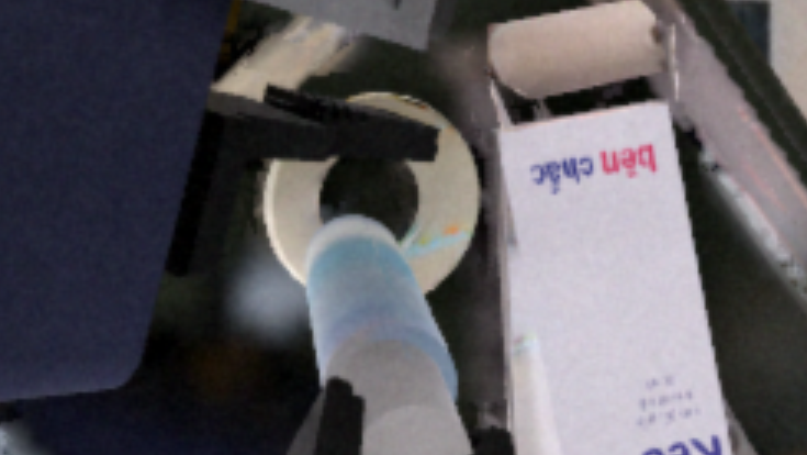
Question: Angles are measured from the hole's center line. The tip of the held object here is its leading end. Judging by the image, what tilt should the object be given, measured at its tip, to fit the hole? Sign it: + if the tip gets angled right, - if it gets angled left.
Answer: -5.0°
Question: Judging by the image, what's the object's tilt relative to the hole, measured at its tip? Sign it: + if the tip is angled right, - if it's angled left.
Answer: 5.0°
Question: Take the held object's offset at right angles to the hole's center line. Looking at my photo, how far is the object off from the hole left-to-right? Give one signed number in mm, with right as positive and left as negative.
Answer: -7.0 mm
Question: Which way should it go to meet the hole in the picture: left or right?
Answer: Right
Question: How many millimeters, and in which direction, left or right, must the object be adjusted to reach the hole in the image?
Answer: 7.0 mm, right
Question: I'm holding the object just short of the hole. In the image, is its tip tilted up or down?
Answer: Up
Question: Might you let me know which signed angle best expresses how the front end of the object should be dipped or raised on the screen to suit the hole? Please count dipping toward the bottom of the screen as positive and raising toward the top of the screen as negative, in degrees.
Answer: +13.4°
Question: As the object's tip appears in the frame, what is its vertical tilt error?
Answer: Tip tilted up
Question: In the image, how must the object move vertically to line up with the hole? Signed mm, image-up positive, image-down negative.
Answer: +13.0 mm
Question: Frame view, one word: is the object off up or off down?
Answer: down
